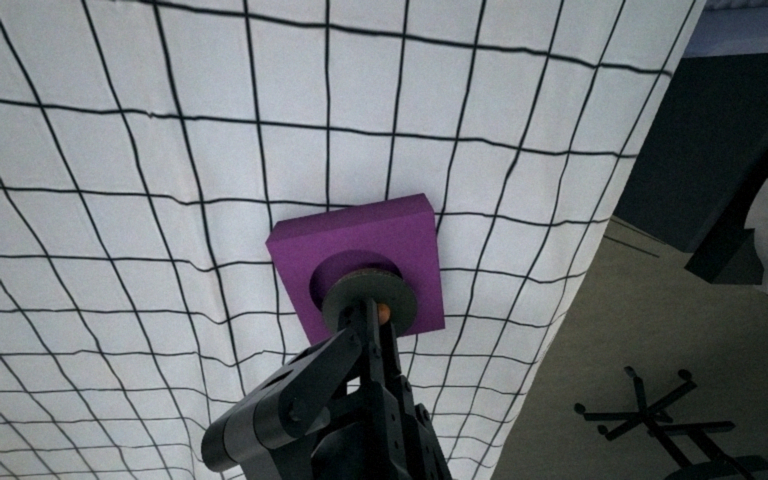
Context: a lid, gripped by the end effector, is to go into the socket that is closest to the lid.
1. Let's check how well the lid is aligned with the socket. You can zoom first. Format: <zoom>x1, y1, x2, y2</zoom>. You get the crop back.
<zoom>240, 170, 470, 400</zoom>
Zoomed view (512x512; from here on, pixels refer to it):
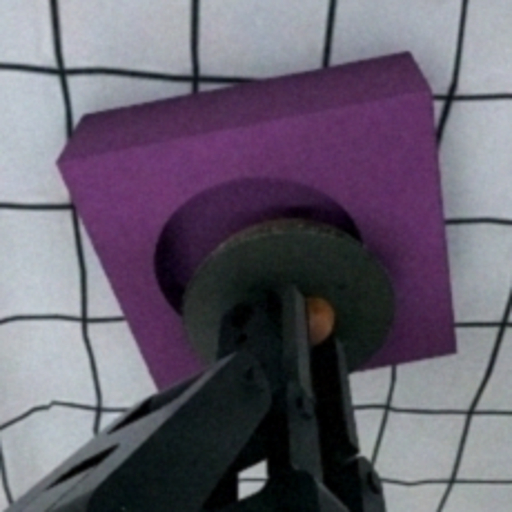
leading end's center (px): (288, 290)
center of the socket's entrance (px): (261, 266)
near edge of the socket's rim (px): (257, 176)
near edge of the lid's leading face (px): (287, 216)
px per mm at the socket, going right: 3.4
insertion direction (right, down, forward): [-0.08, -0.49, 0.87]
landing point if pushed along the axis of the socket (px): (288, 287)
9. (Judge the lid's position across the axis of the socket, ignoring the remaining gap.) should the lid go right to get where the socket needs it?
no
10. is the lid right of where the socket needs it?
yes
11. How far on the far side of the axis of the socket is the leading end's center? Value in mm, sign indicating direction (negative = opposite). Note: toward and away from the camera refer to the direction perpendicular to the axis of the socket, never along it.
8
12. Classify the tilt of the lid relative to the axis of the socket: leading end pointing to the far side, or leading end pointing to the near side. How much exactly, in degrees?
1 deg to the far side
